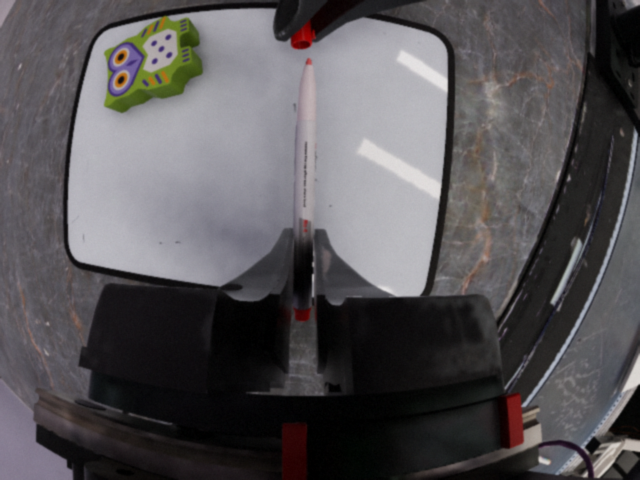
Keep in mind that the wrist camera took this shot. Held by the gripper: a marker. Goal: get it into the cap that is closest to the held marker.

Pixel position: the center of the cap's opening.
(301, 44)
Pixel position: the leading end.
(309, 58)
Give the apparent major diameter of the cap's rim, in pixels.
18 px
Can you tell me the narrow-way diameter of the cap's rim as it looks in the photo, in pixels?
8 px
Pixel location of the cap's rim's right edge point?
(310, 44)
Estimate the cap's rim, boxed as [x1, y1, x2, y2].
[292, 40, 310, 48]
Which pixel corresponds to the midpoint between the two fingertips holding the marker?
(303, 229)
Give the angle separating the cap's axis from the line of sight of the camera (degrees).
61°
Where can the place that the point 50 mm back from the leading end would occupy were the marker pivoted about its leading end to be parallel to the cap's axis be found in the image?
(316, 157)
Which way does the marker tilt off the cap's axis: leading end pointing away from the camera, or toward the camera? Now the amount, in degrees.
toward, 4°
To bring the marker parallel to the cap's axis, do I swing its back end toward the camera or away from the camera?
toward
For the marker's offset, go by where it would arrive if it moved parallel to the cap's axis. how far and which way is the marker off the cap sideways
3 mm right
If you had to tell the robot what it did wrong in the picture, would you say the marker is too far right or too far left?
I'd say it's too far right.
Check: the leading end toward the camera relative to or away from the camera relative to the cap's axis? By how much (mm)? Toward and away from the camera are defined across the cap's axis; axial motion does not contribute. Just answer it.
toward, 4 mm
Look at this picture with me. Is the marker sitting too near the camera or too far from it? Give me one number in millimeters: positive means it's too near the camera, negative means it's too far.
+4 mm
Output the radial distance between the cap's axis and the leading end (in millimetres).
5 mm
